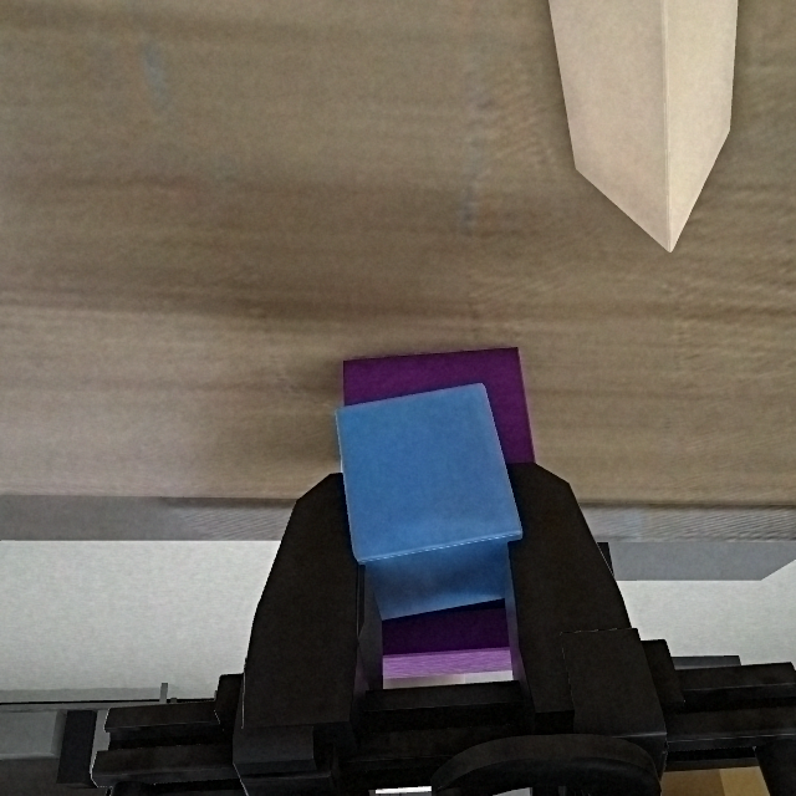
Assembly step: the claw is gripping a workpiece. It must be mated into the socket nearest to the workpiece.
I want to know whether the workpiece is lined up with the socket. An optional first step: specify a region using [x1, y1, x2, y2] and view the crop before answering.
[280, 410, 640, 770]
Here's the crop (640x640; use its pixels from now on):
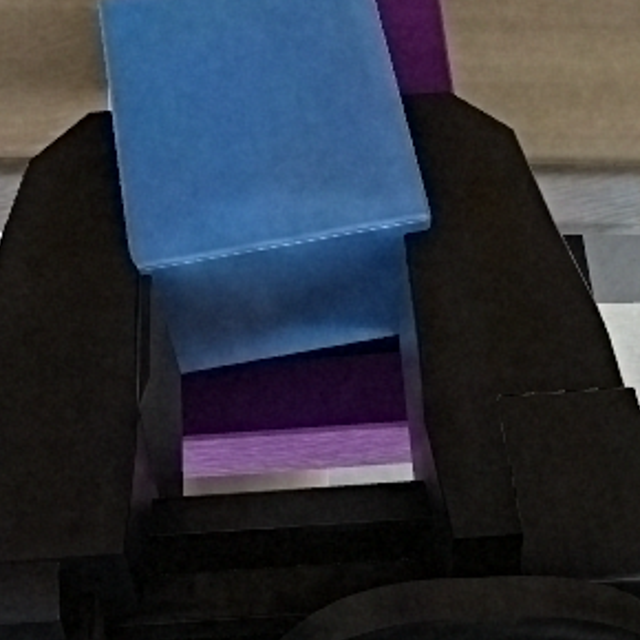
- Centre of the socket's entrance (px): (294, 228)
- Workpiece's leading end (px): (270, 224)
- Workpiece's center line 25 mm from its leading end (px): (256, 115)
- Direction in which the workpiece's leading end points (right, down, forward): [0.09, 0.56, 0.82]
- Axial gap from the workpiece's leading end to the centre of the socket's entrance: 11.6 mm
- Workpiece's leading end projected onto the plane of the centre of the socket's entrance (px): (272, 259)

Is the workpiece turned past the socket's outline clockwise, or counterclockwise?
counterclockwise

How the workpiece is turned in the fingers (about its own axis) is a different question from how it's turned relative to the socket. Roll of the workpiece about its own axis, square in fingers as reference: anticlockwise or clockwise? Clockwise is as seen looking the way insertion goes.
Anticlockwise

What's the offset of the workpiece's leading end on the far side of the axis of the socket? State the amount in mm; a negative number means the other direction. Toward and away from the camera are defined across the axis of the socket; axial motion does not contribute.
-3.7

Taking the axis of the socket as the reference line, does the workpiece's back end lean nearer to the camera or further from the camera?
Further

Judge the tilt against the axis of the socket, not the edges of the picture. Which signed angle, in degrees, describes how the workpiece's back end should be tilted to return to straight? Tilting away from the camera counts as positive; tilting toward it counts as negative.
-4°
